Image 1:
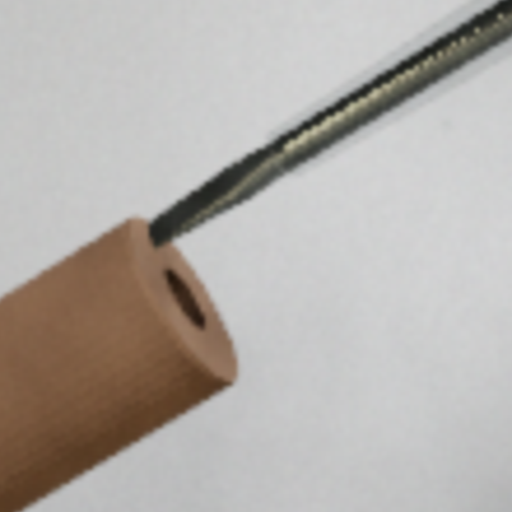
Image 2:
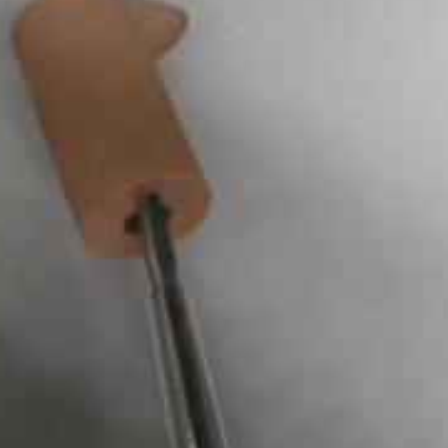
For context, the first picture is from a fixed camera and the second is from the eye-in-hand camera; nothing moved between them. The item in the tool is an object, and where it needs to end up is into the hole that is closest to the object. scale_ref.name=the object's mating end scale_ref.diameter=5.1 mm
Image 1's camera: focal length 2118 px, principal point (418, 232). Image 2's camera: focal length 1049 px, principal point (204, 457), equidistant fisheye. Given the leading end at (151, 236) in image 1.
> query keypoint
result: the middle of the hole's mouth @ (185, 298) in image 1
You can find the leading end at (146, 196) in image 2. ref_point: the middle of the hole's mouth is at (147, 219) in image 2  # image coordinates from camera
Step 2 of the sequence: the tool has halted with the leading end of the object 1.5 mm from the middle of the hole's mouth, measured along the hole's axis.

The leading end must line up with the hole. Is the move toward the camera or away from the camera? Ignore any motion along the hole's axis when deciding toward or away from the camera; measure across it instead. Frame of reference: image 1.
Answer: away
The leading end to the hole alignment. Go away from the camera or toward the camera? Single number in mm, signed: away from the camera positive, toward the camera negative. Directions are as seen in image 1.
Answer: 5
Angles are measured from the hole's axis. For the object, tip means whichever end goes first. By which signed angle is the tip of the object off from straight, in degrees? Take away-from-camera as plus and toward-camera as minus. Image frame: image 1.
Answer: +10.6°
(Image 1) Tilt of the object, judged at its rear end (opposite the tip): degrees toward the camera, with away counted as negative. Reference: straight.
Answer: 10.6°
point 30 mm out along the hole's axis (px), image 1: (485, 115)
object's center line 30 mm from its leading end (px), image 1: (449, 52)
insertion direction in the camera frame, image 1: [-0.85, 0.51, 0.14]
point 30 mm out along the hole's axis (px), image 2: (234, 440)
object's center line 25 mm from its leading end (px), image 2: (187, 384)
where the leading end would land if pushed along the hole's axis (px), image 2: (142, 185)
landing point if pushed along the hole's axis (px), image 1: (135, 245)
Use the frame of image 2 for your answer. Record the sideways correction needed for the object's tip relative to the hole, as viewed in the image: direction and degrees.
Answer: Left, 7.5°
